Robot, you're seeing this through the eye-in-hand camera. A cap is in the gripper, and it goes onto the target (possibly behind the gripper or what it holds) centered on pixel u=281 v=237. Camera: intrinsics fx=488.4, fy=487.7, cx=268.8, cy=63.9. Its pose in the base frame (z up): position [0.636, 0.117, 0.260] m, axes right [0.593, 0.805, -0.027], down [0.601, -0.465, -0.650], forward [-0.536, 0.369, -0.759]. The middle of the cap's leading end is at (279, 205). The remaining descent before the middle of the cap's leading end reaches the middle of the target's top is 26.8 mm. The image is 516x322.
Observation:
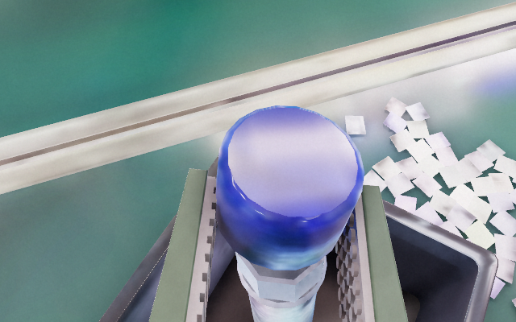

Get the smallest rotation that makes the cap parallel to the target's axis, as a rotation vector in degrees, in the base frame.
[10, -1, 0]

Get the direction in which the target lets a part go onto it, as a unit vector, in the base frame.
[0.00, 0.00, -1.00]

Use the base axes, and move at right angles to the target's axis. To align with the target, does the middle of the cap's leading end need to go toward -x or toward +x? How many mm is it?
-x, 1.4 mm

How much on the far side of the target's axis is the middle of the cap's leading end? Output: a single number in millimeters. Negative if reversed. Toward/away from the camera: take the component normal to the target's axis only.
-1.9

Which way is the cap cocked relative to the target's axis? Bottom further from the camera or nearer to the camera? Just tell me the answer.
Nearer

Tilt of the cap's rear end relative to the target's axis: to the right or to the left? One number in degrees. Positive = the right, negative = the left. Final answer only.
9.0

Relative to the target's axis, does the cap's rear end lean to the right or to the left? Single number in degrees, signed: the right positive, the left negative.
9.0

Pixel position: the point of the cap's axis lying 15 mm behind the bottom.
(288, 173)

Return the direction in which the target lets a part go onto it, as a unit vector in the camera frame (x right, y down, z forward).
[0.03, 0.65, 0.76]

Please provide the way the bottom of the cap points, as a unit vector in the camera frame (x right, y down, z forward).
[-0.13, 0.71, 0.69]

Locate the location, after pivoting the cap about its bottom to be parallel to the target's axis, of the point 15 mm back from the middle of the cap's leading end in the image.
(279, 178)

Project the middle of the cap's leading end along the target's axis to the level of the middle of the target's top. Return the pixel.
(280, 243)
